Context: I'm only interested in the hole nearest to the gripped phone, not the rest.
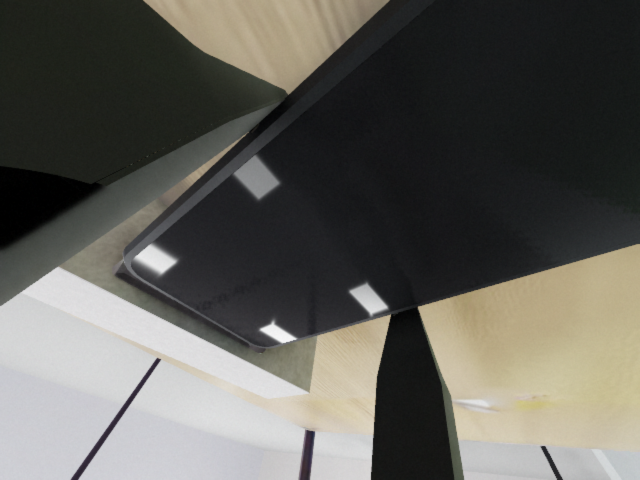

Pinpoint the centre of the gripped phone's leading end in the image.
(205, 308)

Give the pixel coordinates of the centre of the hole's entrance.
(204, 310)

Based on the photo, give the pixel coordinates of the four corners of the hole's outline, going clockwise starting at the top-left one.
(106, 271), (131, 252), (270, 335), (263, 355)

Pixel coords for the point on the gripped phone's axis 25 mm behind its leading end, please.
(239, 291)

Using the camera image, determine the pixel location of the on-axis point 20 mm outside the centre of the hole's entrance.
(224, 297)

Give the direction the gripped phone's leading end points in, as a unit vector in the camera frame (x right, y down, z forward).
[-0.82, 0.42, 0.40]

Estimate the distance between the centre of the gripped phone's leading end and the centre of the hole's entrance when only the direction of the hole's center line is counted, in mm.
5.4

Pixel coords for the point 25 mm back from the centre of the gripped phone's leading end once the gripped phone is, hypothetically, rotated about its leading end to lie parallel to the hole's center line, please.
(232, 290)

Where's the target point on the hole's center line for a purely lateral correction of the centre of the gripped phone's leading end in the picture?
(209, 307)

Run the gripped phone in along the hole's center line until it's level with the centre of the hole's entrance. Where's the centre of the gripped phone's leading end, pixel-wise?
(200, 311)

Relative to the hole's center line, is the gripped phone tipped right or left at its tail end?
right

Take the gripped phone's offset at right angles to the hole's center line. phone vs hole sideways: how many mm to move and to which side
1.6 mm, right

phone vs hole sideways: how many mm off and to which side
1.6 mm, left

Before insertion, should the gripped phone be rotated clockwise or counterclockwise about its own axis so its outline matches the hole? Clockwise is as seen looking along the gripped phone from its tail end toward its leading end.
clockwise

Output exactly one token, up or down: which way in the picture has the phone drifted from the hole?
down

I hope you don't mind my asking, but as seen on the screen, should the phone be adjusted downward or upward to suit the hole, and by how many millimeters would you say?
Upward, 1.0 mm
